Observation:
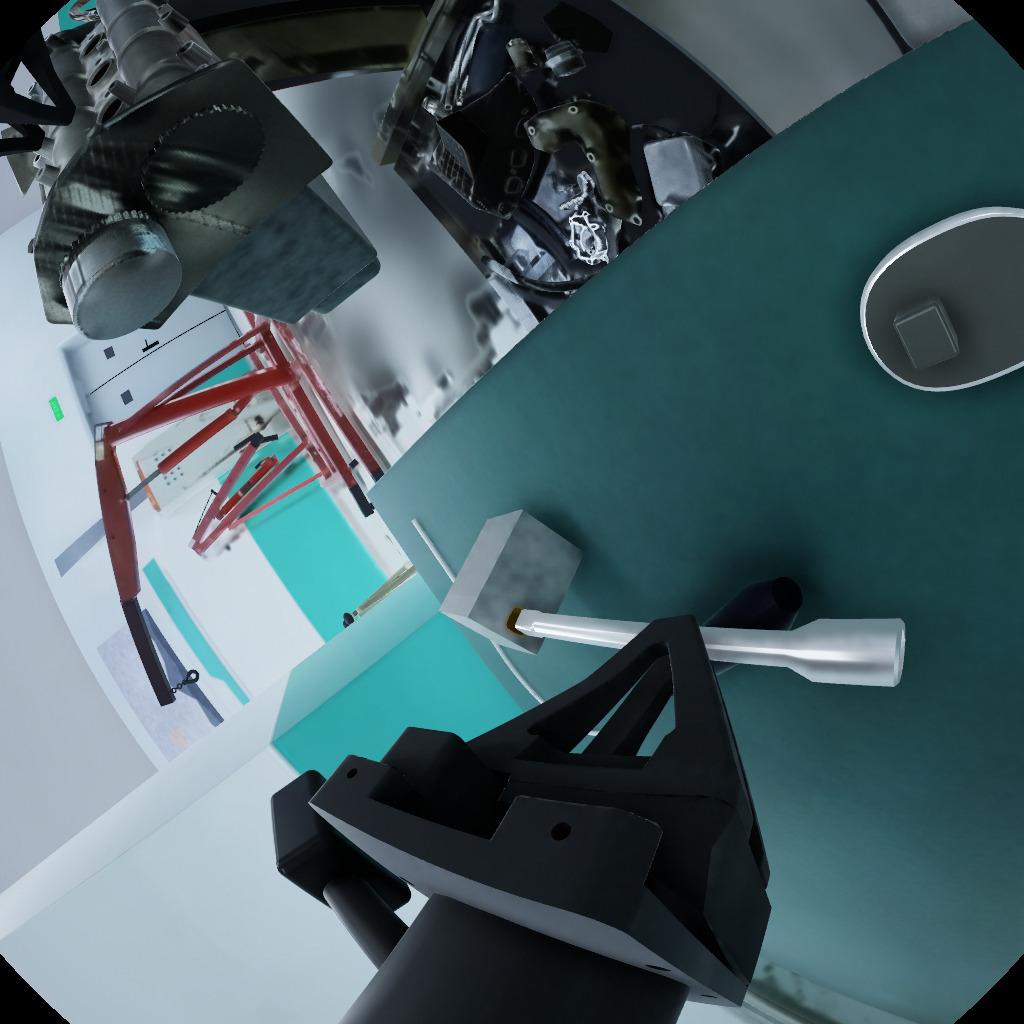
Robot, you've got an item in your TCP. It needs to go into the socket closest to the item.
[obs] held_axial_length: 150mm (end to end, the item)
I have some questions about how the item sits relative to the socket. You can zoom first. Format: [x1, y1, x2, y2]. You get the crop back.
[480, 560, 580, 660]
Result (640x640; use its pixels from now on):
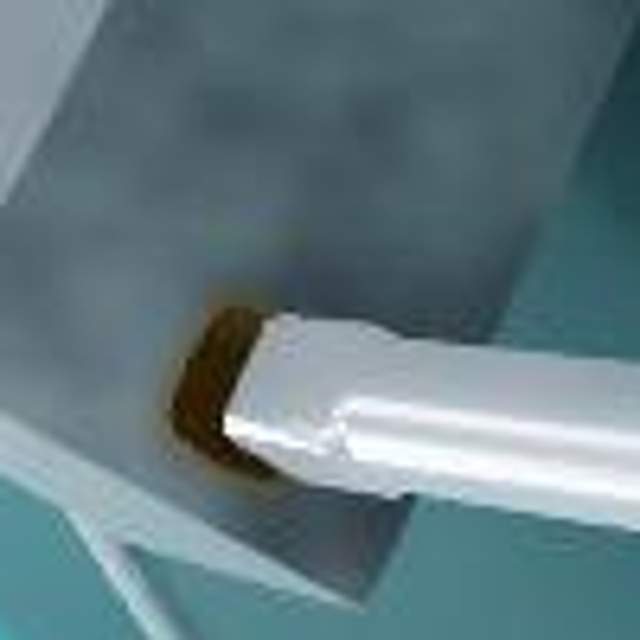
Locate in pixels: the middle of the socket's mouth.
[251, 393]
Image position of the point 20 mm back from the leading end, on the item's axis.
[476, 424]
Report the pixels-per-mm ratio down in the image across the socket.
14.2
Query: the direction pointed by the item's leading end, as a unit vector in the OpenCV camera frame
[-0.59, 0.10, 0.80]
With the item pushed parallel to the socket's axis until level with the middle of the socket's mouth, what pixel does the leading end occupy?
[261, 393]
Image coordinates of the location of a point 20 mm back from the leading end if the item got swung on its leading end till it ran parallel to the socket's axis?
[430, 421]
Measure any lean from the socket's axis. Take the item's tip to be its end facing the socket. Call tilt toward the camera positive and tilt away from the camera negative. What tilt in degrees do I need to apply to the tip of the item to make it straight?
-10°
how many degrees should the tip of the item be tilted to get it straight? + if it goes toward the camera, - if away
-10°
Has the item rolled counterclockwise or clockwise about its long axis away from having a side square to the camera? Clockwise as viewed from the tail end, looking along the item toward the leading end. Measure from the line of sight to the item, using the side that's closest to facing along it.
Clockwise
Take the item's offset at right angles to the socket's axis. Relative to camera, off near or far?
Far
